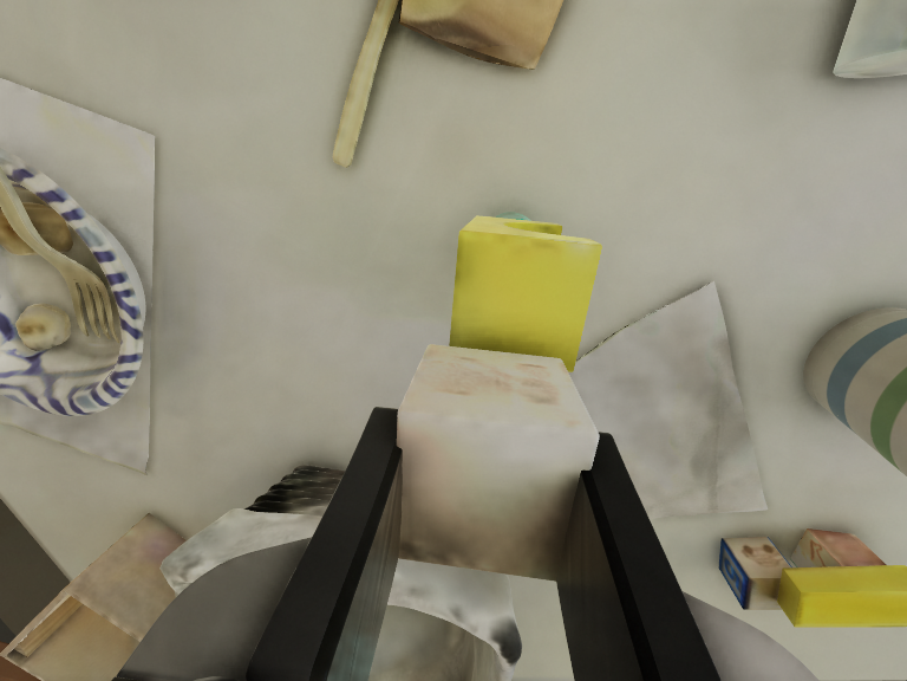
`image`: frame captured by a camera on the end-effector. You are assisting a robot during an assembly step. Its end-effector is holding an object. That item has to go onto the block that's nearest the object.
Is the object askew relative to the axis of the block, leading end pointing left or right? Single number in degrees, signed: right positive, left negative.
-2
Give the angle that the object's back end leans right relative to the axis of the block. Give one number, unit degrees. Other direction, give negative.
2
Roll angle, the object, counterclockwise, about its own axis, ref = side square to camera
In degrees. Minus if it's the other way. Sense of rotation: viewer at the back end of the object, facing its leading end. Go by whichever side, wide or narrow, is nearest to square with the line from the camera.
-6
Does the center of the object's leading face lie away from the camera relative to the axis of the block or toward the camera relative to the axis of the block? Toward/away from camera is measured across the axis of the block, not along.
away
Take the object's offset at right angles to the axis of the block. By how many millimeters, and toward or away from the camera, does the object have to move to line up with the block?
21.5 mm toward the camera.
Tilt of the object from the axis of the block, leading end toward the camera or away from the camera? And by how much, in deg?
away, 2°
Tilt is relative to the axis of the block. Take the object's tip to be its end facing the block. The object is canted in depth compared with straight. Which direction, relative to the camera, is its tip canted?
Away from the camera
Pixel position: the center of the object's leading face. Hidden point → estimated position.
[486, 409]
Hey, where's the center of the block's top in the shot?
[519, 305]
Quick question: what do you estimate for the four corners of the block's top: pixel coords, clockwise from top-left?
[458, 228], [603, 243], [573, 373], [447, 358]
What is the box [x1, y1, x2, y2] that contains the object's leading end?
[420, 342, 562, 469]
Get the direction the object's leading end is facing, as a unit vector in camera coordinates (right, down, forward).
[0.09, -0.33, 0.94]
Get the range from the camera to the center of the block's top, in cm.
8.2 cm
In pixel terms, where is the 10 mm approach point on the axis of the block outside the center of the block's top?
[521, 319]
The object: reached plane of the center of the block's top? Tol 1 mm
no
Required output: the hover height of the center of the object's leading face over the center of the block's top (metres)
0.0077 m
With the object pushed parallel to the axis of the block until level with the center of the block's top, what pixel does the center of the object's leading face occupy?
[487, 392]
